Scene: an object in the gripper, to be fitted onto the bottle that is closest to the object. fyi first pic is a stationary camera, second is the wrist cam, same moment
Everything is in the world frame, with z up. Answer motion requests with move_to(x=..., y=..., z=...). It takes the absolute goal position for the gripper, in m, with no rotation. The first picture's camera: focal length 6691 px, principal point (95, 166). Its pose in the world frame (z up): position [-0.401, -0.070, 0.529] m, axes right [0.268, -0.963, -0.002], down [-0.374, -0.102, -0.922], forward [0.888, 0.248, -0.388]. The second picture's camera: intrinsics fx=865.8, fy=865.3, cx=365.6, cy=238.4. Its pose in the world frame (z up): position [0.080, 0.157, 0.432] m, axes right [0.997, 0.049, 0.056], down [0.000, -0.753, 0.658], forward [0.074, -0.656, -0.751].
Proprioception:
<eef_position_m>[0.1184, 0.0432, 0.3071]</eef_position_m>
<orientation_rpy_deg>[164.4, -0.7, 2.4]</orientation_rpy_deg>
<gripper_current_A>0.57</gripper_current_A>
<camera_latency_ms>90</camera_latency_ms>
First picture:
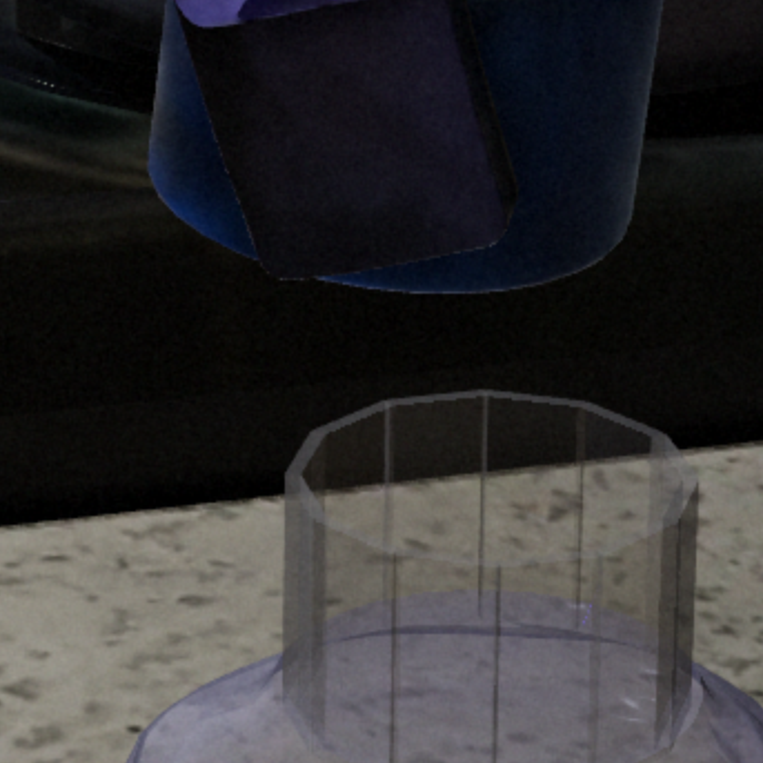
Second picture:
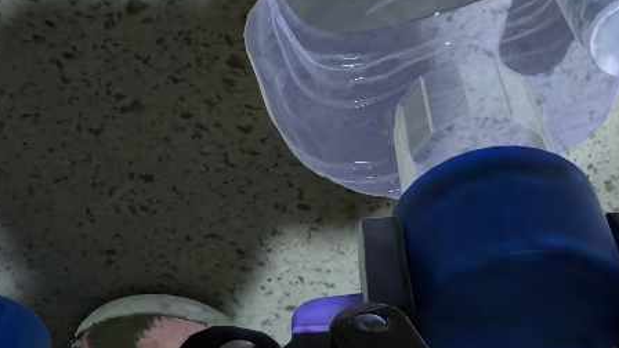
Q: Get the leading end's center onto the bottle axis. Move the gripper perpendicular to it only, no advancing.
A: move_to(x=0.1215, y=0.0341, z=0.3071)
